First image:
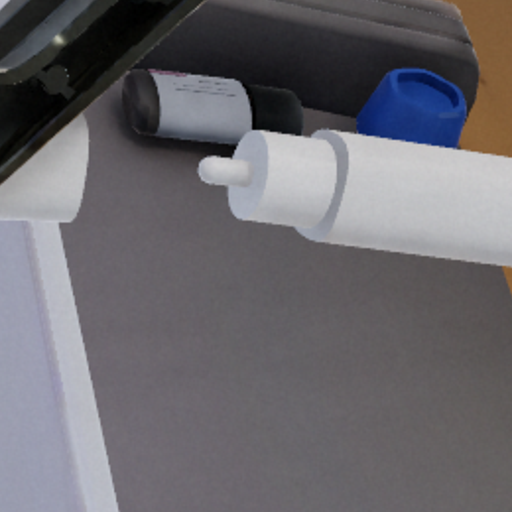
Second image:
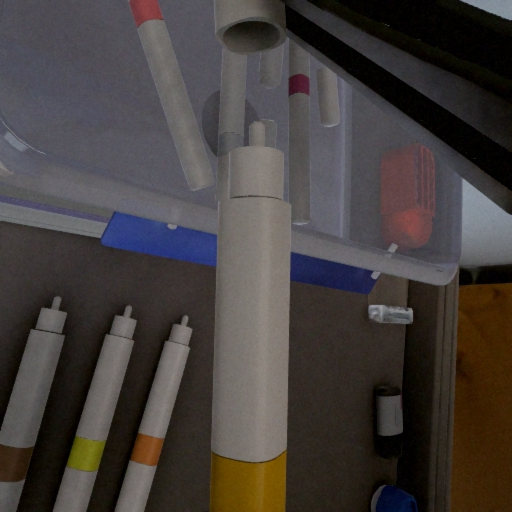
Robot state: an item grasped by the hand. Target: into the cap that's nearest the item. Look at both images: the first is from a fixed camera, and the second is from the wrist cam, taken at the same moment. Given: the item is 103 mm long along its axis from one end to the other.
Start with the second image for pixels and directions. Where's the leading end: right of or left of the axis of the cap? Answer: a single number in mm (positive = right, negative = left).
0.2

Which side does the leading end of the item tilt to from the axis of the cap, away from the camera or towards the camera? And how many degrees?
0°
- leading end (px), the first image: x=199, y=168
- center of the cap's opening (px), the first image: x=66, y=162
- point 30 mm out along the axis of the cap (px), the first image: x=301, y=175
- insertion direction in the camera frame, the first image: [-0.95, 0.03, -0.32]
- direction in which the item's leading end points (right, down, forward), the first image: [-0.95, -0.05, -0.32]
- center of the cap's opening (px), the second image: x=251, y=37
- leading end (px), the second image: x=257, y=121
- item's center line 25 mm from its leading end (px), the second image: x=254, y=253
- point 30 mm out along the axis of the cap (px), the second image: x=260, y=192
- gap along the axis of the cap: 16.5 mm
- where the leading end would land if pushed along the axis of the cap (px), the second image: x=252, y=36
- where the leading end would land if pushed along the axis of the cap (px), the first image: x=66, y=160
